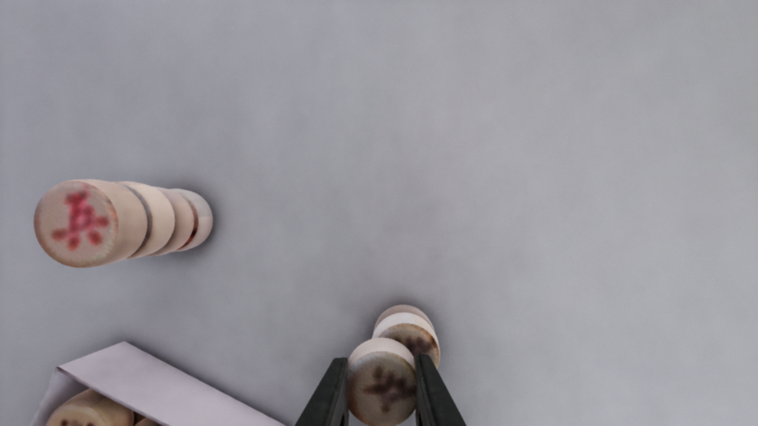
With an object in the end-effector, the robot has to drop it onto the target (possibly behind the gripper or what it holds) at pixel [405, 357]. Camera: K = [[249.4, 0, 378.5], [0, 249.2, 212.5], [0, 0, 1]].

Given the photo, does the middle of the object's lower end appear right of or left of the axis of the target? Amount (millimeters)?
left, 9.1 mm
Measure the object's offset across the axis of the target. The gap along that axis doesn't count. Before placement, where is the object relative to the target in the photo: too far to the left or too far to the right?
It's too far to the left.
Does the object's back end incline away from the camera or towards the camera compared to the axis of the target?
towards
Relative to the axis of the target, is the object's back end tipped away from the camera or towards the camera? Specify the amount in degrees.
towards, 3°
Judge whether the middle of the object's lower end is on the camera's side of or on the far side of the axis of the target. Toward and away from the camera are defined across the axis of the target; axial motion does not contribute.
far side
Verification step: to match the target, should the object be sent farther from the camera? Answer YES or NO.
NO
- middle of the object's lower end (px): x=381, y=371
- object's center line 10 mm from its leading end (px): x=381, y=390
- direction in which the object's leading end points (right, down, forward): [0.02, 0.01, 1.00]
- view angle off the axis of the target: 33°
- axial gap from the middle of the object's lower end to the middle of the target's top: 1.7 mm
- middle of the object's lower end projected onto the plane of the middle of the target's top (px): x=381, y=368
